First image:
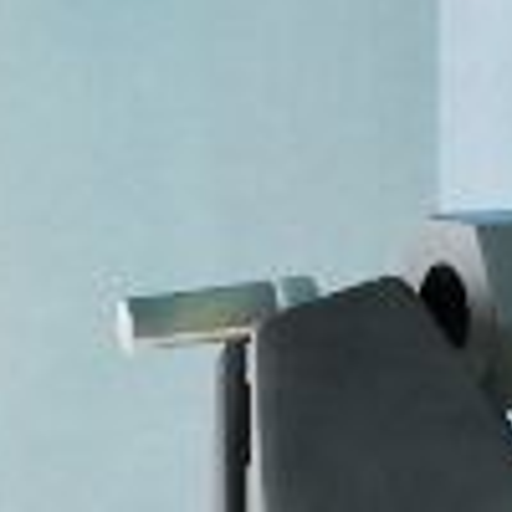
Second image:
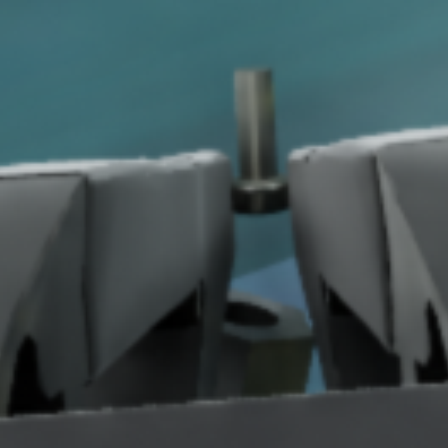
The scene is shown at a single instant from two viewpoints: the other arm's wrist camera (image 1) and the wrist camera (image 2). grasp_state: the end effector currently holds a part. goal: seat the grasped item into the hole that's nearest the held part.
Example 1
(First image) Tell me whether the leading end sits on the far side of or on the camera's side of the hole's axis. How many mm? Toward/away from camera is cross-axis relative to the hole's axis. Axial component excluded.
far side, 0.2 mm

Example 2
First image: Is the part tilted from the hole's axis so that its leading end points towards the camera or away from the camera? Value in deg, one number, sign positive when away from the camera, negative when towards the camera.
-14

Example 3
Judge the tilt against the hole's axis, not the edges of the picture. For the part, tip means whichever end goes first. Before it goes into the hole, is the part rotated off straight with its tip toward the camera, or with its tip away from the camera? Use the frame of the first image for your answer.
It's rotated with its tip toward the camera.

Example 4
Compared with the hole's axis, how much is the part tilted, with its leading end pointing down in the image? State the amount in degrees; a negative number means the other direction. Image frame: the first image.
-4

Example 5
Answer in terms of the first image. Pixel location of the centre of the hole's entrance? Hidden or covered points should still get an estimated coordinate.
(443, 313)

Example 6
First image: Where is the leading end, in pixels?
(315, 320)

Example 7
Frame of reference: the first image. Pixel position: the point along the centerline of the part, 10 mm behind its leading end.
(182, 337)

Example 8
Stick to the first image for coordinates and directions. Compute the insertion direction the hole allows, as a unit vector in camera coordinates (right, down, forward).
[0.82, 0.06, 0.57]

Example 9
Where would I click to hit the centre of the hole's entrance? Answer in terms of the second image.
(242, 313)

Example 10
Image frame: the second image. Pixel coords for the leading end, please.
(261, 208)

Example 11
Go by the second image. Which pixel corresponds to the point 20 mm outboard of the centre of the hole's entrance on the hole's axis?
(280, 121)

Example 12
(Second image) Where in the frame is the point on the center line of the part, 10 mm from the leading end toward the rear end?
(256, 110)

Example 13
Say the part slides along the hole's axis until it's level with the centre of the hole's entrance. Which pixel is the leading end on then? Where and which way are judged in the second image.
(240, 312)

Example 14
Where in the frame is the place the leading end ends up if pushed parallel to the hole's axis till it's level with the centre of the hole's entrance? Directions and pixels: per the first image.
(441, 312)

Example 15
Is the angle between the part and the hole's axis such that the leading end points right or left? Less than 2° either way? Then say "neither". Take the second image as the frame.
right

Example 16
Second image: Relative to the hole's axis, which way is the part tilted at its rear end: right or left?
left

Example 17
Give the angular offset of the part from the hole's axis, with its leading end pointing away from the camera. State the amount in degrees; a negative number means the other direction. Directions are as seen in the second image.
1
